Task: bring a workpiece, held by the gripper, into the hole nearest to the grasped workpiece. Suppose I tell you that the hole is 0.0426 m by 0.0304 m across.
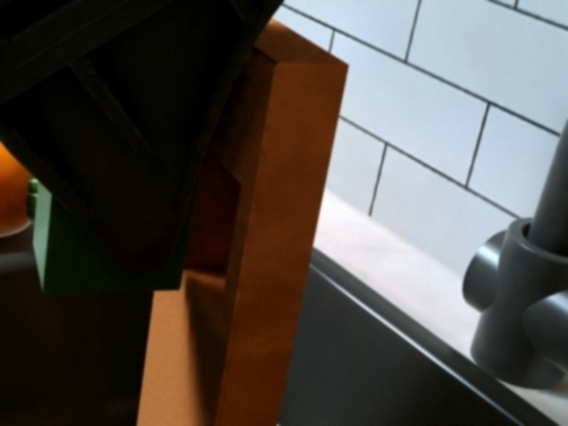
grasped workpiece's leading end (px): (179, 211)
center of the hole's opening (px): (209, 230)
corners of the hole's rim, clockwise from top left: (199, 142), (241, 183), (219, 319), (181, 269)
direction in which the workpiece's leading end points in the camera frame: [0.93, 0.01, 0.37]
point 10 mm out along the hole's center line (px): (177, 231)
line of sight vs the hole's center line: 66°
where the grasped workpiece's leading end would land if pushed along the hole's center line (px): (205, 210)
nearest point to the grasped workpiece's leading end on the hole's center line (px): (183, 231)
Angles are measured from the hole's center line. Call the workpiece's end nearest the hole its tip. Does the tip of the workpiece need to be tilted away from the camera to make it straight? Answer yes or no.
yes
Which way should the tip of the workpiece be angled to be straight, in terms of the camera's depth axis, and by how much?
Away from the camera, 6°
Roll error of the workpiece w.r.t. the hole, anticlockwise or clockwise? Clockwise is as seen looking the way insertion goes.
clockwise
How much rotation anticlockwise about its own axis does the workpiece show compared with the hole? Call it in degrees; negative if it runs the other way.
-6
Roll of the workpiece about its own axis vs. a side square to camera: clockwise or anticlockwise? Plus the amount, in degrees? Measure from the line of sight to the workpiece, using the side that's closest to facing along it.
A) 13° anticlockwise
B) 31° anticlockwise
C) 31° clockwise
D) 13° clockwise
C
